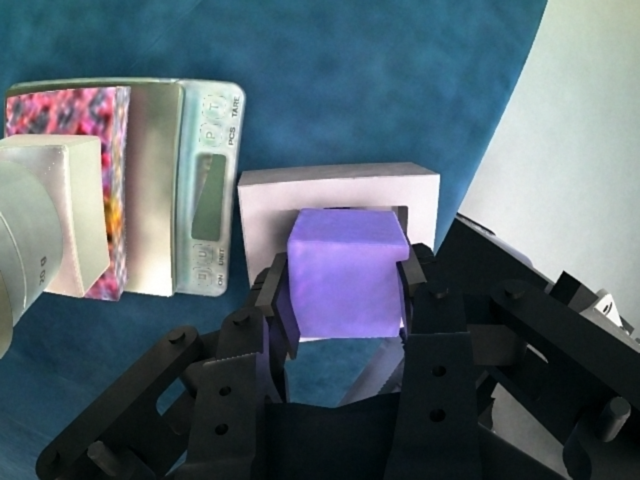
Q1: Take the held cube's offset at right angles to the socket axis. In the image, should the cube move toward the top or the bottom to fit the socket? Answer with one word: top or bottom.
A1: bottom
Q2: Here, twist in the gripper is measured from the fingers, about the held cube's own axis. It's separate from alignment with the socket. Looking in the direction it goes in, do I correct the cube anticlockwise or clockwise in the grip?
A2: anticlockwise
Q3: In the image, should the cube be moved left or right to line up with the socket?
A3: Right
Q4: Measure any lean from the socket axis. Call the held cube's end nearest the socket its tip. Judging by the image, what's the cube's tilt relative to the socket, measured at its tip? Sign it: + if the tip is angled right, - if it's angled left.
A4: 13°
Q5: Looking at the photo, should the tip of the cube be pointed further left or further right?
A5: It should be pointed further left.
